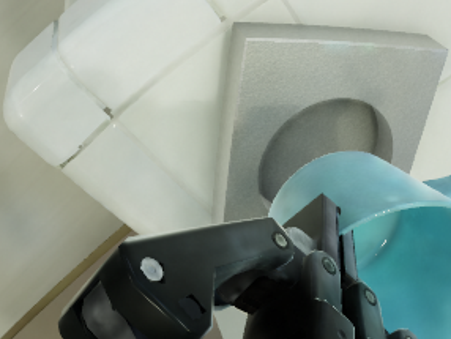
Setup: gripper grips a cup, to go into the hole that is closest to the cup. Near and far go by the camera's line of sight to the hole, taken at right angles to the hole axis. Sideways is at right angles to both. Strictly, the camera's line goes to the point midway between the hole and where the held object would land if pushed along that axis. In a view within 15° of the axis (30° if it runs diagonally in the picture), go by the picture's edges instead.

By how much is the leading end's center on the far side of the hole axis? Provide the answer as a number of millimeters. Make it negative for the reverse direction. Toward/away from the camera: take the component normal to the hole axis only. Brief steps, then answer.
Leading end at (335, 215), hole at (328, 167)
Gap along the axis ≈ 37.4 mm
Pushed straight in, it lands at (306, 171)
Its miss has a component of 9.1 px to the near side
Scale that way ≈ 1.47 px/mm
Offset = 9.1 / 1.47 = 6.2 mm
So: -6.2
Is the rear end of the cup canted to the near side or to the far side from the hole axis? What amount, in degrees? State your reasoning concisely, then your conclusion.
If it were straight, the cup would be seen about 46° from end-on
It's seen about 41° from end-on
Its rear end leans 46 - 41 = 5° to the near side, so its leading end points to the far side
So: 5° to the near side
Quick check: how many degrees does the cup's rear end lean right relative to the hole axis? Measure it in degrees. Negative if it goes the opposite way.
0
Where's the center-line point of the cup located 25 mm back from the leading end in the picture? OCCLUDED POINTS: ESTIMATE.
(356, 246)
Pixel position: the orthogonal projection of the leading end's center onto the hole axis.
(360, 209)
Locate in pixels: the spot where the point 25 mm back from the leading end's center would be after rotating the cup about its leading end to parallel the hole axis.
(358, 249)
